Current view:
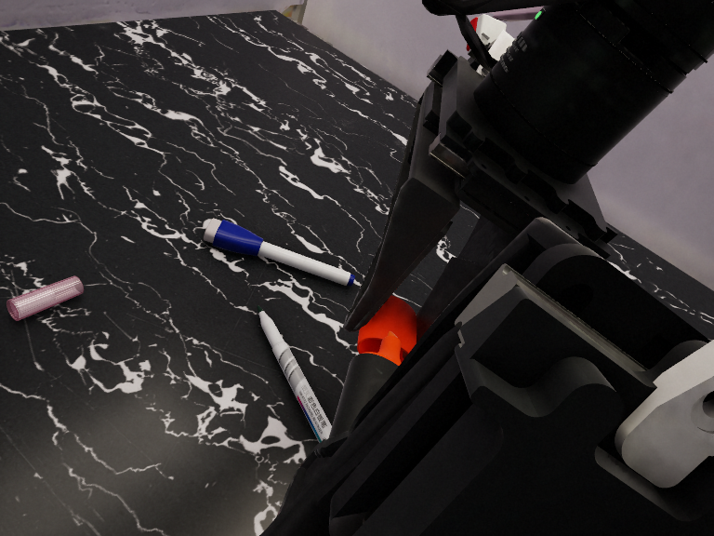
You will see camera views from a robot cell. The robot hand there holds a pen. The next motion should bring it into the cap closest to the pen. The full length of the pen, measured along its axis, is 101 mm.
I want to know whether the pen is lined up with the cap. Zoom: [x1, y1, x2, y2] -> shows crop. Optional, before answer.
[310, 240, 490, 420]
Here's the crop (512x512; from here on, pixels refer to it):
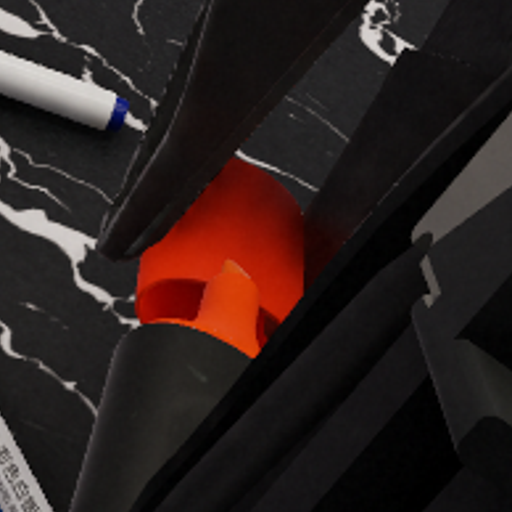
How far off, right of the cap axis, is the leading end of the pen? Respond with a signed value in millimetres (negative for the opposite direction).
2
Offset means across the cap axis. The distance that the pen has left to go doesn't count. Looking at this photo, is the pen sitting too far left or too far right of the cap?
It's sitting too far right.
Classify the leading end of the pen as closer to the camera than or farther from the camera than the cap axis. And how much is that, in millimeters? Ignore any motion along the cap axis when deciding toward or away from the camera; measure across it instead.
Closer, 16 mm
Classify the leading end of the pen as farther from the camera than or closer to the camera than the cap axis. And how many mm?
Closer, 16 mm
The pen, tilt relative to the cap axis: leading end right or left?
Right
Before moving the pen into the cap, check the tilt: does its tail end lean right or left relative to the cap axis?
Left
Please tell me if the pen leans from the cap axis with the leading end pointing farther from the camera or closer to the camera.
Farther
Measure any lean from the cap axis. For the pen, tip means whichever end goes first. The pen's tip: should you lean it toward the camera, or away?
toward
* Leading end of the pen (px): (238, 266)
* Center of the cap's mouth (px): (217, 331)
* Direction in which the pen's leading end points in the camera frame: [0.18, -0.50, 0.85]
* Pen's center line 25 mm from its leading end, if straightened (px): (222, 394)
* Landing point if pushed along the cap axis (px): (239, 253)
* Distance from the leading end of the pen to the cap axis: 16 mm
